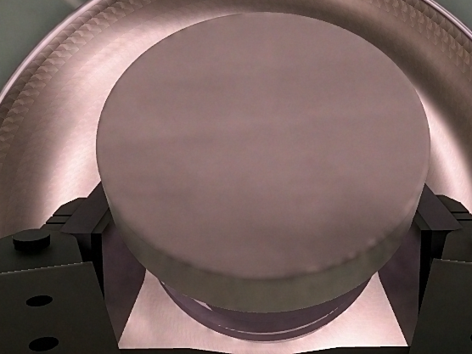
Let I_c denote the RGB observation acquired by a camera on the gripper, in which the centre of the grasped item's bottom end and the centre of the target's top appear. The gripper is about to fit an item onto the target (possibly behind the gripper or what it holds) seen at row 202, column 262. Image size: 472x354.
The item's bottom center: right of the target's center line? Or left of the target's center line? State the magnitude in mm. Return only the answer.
Right, 0.4 mm
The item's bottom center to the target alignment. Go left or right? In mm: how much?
Left, 0.4 mm
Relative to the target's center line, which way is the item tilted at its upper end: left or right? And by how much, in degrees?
Right, 1.1 degrees
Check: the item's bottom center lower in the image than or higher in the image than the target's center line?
Higher
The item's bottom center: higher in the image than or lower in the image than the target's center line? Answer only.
Higher
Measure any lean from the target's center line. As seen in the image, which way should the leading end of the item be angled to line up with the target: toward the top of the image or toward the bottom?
top
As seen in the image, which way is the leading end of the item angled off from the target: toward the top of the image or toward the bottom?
bottom
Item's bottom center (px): (263, 166)
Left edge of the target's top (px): (137, 202)
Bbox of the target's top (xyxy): [138, 86, 387, 331]
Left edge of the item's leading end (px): (108, 165)
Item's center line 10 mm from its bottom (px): (263, 130)
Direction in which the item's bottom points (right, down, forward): [0.00, 0.64, 0.77]
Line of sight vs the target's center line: 12.2 degrees
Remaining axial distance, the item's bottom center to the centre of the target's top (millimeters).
Unclear when looking along the axis: about 2 to 16 mm. A side view would help.
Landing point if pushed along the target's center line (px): (264, 179)
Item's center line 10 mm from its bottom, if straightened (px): (261, 149)
